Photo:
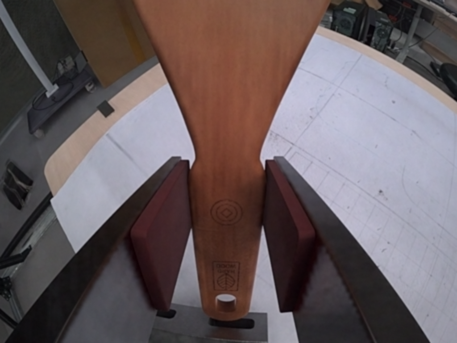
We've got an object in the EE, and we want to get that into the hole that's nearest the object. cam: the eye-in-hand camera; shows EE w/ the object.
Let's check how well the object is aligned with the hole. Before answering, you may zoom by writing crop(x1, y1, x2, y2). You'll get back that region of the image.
crop(120, 143, 320, 343)
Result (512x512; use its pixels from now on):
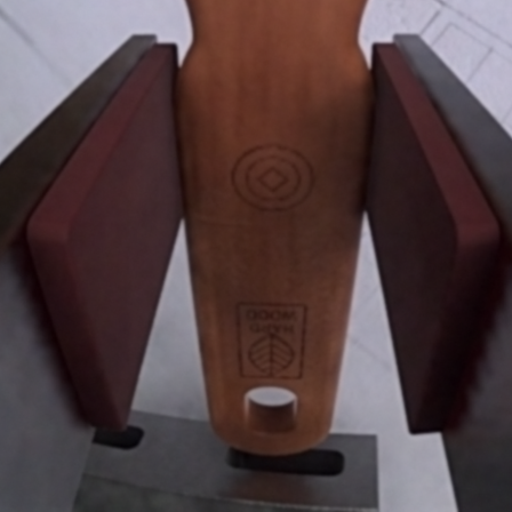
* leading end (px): (270,443)
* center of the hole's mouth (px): (285,459)
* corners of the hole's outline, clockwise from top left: (231,441), (345,450), (343,477), (222,467)
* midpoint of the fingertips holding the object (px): (274,123)
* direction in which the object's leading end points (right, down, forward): [-0.01, 0.90, 0.43]
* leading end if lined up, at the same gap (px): (285,449)
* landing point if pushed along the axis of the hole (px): (270,453)
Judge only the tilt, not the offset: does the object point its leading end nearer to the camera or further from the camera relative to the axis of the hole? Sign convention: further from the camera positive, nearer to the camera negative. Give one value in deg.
22
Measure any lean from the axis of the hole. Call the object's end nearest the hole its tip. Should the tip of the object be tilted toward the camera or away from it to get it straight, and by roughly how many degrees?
Toward the camera, 22°
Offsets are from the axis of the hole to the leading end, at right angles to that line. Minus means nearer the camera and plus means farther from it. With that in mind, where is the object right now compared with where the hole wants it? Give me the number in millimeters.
+2.3 mm
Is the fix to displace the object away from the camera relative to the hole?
No
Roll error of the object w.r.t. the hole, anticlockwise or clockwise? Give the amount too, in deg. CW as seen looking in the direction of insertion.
6 degrees anticlockwise
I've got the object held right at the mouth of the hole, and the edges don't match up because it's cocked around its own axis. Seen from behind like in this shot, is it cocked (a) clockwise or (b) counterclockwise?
b
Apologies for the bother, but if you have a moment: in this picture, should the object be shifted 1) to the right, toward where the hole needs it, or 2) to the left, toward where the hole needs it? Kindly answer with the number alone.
1
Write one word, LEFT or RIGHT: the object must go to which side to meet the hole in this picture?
RIGHT
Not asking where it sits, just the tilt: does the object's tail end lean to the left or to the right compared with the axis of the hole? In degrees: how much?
0 degrees
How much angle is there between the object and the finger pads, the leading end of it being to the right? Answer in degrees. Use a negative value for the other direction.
-1
